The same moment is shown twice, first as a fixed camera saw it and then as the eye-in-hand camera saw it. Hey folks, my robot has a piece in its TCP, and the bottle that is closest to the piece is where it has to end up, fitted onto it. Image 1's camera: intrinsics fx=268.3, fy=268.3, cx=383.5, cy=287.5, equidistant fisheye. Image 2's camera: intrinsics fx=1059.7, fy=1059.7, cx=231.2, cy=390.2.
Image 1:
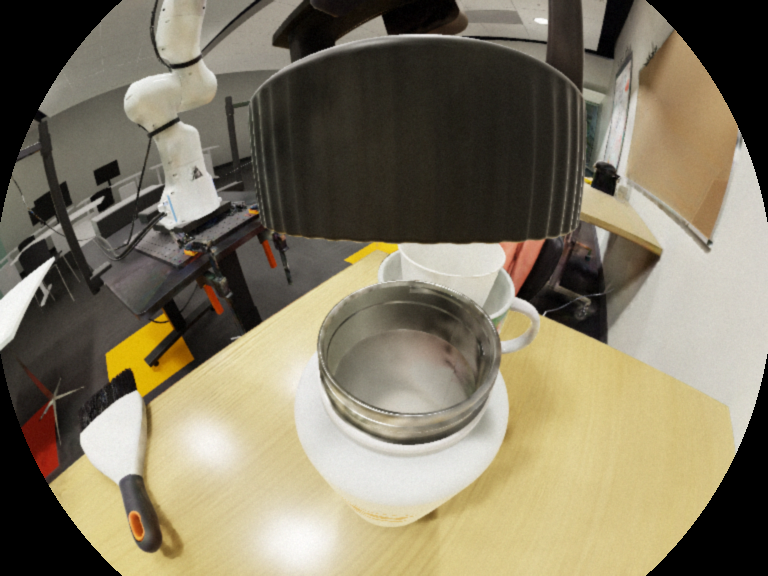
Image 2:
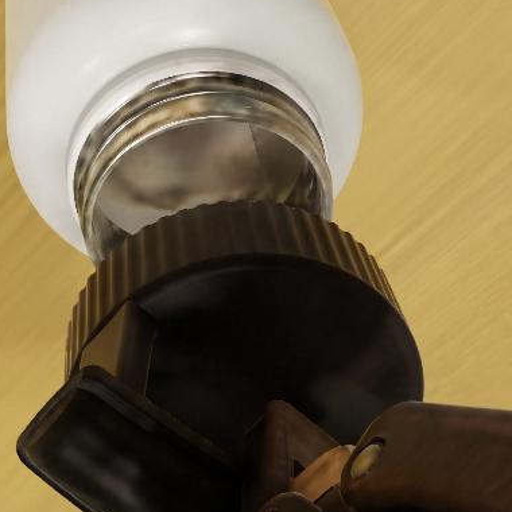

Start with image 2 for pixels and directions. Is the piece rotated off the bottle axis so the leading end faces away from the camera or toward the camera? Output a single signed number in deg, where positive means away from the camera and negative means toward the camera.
+11

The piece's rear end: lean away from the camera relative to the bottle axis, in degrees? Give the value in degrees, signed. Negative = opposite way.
-11

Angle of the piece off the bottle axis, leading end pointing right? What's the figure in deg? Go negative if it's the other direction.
0

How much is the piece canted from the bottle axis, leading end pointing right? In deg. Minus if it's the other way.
0

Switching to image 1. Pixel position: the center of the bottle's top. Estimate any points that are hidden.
[410, 332]

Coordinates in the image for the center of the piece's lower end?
[419, 202]

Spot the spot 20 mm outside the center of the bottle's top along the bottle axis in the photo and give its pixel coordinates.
[415, 279]

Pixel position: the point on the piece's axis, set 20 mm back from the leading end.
[416, 114]

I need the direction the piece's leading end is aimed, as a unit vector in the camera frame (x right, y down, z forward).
[0.04, 0.90, 0.44]

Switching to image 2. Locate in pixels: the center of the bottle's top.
[209, 225]

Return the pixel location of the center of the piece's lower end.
[233, 349]

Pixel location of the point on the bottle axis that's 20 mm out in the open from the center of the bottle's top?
[221, 282]

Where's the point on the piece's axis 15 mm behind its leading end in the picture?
[242, 392]

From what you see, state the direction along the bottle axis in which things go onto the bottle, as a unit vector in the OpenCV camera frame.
[-0.14, -0.72, 0.68]

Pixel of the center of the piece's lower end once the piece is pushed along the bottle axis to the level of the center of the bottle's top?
[208, 225]

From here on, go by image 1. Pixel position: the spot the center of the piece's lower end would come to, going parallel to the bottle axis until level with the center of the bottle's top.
[409, 332]

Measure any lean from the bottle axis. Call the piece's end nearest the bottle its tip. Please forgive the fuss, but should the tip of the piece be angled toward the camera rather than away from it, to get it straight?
No

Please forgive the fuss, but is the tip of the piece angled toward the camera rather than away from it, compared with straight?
Yes
